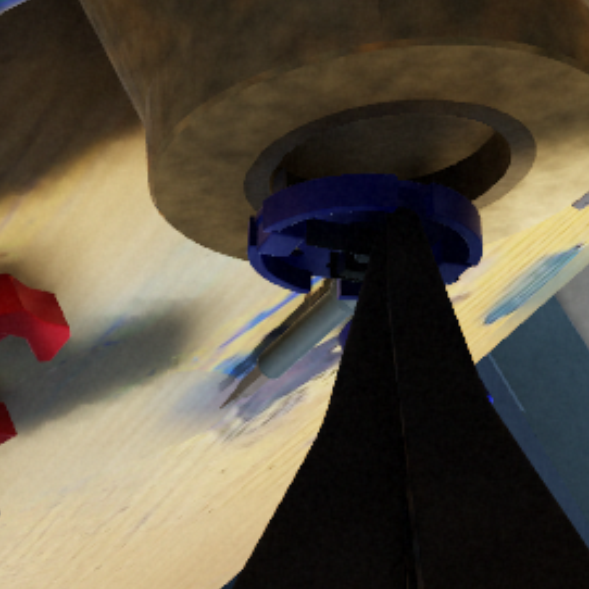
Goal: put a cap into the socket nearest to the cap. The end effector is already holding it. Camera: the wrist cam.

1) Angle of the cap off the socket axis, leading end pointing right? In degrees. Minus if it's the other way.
6
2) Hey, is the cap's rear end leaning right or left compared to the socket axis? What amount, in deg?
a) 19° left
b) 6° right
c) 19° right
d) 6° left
d
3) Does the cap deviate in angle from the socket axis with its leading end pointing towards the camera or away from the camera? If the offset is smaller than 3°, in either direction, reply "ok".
ok
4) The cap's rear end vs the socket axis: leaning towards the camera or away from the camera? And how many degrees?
1° towards
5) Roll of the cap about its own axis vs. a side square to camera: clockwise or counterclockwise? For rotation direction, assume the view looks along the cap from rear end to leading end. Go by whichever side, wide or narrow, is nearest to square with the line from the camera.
clockwise
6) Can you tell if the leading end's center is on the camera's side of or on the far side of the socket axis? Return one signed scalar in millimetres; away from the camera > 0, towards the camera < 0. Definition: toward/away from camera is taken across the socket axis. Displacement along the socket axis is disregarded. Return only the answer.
-3.0
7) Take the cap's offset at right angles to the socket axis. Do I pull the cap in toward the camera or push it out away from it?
Push it out away from the camera, 3.0 mm.
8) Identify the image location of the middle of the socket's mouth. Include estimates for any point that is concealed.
(390, 174)
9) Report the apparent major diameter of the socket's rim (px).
244
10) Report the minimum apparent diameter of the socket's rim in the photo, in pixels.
109
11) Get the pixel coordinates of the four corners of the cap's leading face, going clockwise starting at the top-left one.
(283, 166), (452, 198), (439, 210), (272, 179)
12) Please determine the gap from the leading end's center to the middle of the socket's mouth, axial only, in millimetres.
2.9
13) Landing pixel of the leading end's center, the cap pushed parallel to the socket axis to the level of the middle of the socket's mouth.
(361, 167)
